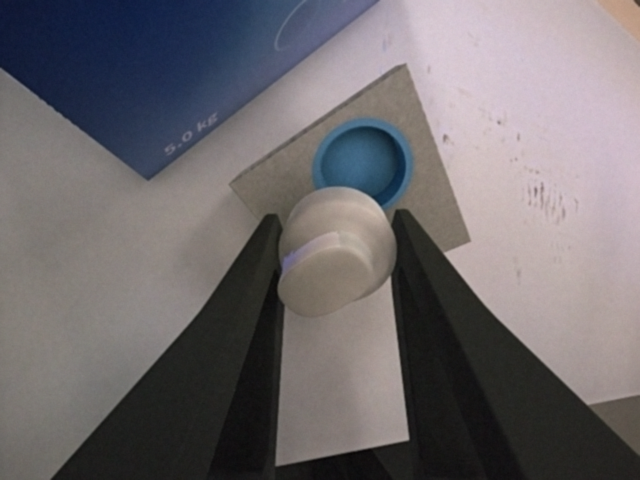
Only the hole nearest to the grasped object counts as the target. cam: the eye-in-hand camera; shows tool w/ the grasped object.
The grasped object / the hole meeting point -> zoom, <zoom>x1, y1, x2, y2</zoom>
<zoom>200, 80, 480, 360</zoom>
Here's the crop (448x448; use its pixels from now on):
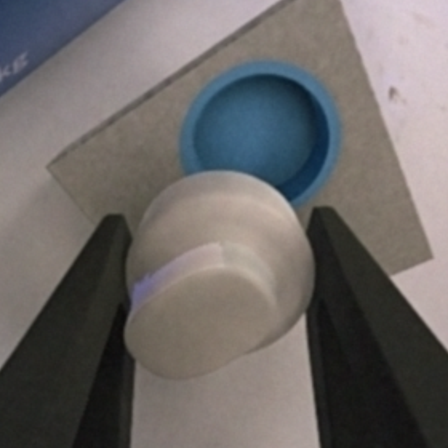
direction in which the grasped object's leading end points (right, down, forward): [0.05, -0.45, 0.89]
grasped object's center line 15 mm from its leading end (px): (219, 289)
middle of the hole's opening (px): (259, 148)
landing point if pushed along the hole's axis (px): (216, 189)
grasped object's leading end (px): (218, 250)
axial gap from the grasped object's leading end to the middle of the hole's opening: 32.9 mm

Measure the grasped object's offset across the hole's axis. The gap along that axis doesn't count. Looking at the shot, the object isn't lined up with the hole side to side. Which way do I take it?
Right

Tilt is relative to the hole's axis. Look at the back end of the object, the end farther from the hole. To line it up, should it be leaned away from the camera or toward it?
Away

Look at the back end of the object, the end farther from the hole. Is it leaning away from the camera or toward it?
Toward it

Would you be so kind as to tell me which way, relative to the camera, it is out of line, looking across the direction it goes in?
Away from the camera

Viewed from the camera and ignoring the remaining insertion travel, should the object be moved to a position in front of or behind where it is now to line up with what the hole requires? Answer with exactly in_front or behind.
in_front

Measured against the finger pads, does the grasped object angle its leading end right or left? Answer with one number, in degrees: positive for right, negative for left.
0
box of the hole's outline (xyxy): [190, 73, 329, 211]
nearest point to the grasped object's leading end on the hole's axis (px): (276, 200)
